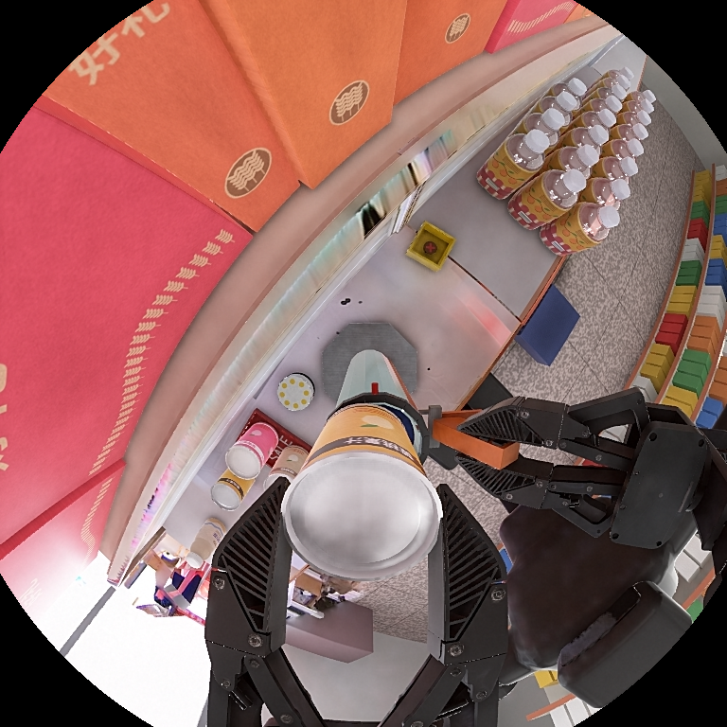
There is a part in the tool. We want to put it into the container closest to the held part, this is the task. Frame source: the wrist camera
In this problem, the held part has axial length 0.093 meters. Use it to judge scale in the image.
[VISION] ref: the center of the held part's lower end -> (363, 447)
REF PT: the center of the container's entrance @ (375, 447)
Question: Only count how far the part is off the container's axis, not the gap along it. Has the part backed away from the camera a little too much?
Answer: No
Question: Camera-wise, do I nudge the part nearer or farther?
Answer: farther
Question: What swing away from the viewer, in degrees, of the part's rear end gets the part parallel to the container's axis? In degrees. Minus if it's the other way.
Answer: +7
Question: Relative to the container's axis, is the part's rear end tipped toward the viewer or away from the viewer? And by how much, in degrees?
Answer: Toward, 7°
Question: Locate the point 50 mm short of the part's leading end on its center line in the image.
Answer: (362, 479)
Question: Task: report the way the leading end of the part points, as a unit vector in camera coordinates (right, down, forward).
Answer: [0.01, -0.05, 1.00]
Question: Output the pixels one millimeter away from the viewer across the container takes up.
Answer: 1.3
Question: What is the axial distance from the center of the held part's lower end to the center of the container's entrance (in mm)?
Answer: 8.8 mm
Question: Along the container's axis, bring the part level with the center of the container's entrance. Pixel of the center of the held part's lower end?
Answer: (364, 441)
